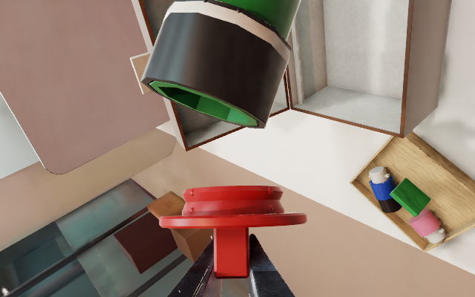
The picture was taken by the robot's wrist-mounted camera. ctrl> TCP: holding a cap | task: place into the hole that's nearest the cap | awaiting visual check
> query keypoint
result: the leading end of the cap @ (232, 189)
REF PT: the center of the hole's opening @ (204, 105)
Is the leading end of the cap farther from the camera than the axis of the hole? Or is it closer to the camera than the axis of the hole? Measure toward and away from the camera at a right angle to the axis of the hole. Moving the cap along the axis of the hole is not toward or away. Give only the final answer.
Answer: closer
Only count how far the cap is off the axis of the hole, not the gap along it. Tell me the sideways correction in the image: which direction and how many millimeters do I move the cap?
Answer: Left, 23.9 mm
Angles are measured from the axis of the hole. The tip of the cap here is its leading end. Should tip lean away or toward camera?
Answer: toward
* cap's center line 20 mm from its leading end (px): (233, 239)
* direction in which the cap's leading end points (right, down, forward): [-0.03, -0.98, 0.18]
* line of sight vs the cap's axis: 86°
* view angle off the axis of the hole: 81°
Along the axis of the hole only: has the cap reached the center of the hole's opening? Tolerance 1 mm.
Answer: no
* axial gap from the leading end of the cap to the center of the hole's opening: 31.5 mm
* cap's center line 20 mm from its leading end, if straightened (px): (216, 236)
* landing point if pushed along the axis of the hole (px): (258, 117)
